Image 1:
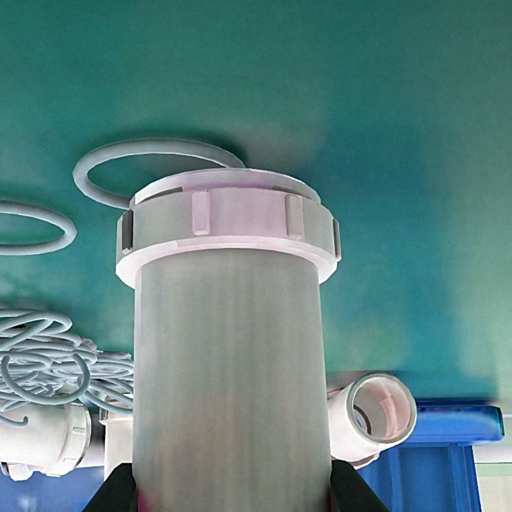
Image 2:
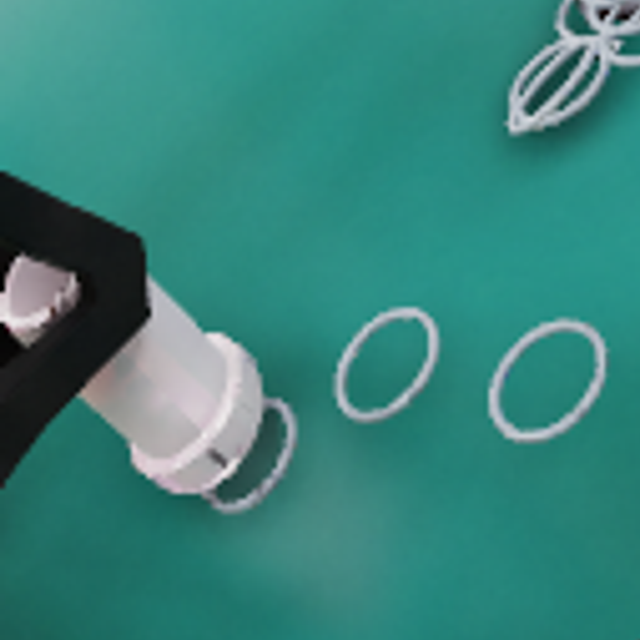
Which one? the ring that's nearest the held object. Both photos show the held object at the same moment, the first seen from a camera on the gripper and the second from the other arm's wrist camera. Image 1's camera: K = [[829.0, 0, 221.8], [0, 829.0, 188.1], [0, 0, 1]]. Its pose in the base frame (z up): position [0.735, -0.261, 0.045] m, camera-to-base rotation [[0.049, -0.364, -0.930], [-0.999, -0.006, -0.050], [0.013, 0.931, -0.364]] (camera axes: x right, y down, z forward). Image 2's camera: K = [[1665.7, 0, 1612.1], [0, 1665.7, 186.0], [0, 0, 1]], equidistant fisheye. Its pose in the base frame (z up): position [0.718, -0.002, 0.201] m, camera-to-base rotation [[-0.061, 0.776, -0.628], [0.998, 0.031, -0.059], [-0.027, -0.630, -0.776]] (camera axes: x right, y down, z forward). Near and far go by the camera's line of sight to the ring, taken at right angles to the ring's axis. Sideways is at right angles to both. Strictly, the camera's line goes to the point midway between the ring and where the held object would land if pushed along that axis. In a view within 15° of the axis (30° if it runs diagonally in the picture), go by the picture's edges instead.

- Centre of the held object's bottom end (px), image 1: (224, 203)
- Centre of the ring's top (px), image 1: (161, 184)
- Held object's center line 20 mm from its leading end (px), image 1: (228, 345)
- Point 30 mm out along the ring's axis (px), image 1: (157, 407)
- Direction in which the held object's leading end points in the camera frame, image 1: [-0.02, -0.93, 0.37]
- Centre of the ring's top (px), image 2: (245, 452)
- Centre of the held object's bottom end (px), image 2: (215, 431)
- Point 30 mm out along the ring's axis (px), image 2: (147, 357)
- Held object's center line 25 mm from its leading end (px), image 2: (133, 355)
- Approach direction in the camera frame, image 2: [0.03, 0.63, 0.78]
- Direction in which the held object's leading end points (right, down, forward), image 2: [0.04, 0.62, 0.78]
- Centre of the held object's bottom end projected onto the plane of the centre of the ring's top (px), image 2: (221, 438)
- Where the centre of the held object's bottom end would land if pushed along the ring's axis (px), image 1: (224, 189)
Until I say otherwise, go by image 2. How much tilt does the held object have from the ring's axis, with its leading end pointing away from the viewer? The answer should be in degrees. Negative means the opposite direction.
0
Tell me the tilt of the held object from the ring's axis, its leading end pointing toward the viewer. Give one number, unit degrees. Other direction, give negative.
0
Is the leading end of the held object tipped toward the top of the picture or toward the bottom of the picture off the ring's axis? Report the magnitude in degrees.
Up, 1 deg
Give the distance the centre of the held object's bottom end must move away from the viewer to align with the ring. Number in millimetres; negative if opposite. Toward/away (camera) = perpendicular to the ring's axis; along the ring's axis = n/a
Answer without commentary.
-9.0
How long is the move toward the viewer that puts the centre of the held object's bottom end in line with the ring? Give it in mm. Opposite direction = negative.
+9.0
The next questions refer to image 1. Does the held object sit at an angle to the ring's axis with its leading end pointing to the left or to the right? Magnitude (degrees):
Left, 1 deg
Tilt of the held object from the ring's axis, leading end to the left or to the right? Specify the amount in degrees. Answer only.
Left, 1 deg
